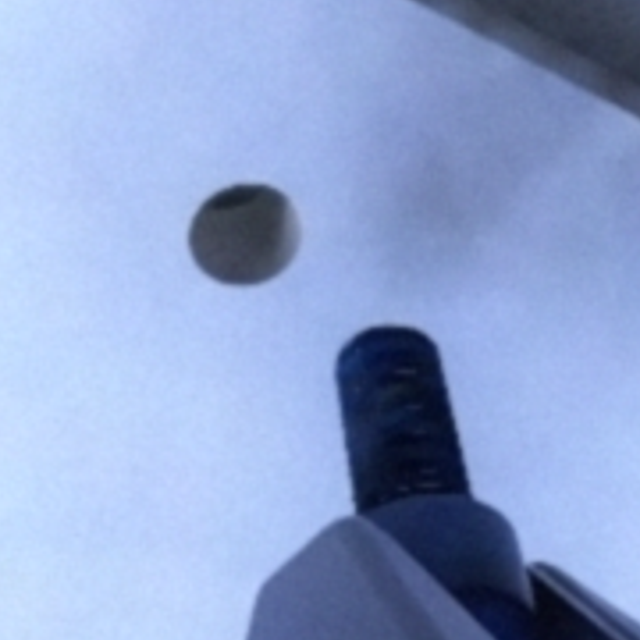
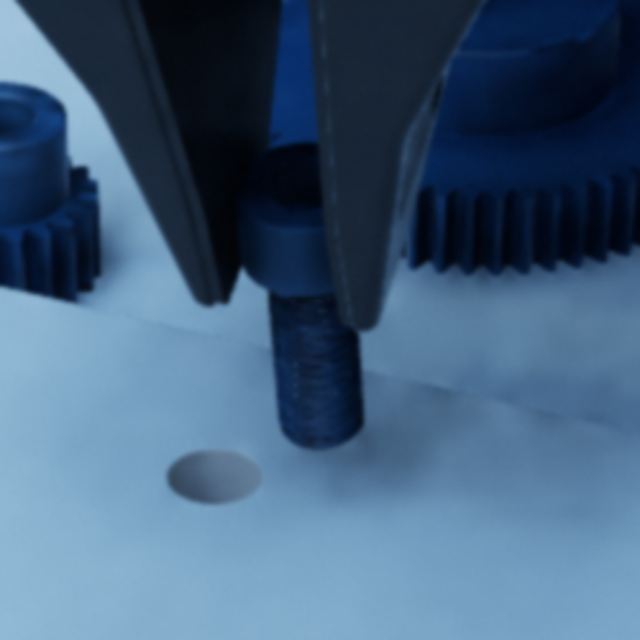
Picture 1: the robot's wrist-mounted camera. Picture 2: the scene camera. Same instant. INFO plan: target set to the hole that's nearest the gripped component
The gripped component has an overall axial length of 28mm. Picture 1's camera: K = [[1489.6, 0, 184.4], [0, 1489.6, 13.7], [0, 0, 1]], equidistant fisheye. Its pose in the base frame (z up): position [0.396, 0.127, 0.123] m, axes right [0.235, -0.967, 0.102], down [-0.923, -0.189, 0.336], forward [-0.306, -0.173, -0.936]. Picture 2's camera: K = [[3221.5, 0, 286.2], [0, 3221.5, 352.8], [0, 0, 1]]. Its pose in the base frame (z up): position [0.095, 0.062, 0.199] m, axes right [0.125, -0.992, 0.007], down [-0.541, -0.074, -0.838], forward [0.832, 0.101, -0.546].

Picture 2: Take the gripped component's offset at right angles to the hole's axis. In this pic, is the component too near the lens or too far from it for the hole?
Too near

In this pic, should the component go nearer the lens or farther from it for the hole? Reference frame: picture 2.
Farther

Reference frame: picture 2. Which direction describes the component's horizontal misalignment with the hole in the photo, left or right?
Right

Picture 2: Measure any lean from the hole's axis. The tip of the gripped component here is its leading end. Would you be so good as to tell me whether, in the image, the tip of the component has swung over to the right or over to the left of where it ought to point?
It has swung 4° over to the right.

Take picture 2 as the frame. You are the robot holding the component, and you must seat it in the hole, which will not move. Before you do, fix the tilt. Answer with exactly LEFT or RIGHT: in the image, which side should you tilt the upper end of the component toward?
RIGHT

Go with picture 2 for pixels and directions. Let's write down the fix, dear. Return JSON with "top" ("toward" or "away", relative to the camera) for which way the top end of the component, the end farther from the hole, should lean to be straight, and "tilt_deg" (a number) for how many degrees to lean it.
{"top": "away", "tilt_deg": 8}

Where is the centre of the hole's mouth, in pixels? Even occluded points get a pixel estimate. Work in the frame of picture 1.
(246, 236)

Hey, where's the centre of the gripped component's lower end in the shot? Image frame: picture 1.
(386, 360)

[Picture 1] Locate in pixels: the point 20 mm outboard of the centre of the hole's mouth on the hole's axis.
(288, 375)

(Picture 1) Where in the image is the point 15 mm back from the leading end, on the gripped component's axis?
(413, 502)

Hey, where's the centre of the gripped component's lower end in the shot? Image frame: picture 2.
(321, 420)

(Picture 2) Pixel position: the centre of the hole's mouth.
(214, 475)

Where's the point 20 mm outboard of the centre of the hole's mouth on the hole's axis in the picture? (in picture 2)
(213, 298)

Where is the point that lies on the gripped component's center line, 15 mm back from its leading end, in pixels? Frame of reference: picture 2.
(312, 297)

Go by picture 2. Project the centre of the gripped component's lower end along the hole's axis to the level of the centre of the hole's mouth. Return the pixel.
(320, 506)

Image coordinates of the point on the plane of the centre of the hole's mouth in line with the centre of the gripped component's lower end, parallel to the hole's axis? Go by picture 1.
(359, 295)

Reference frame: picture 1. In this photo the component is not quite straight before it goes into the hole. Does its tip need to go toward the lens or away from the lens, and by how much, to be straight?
Away from the lens, 6°

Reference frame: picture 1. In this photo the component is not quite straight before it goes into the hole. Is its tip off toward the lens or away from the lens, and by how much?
Toward the lens, 6°

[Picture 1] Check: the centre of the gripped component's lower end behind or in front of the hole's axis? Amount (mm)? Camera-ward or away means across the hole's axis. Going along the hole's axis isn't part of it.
8.9 mm behind

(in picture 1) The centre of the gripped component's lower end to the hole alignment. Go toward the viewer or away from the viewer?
toward

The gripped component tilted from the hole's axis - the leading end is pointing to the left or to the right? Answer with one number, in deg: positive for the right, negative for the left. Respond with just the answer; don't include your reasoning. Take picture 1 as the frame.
7

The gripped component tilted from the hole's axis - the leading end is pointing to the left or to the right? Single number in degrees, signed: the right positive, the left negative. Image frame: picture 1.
7
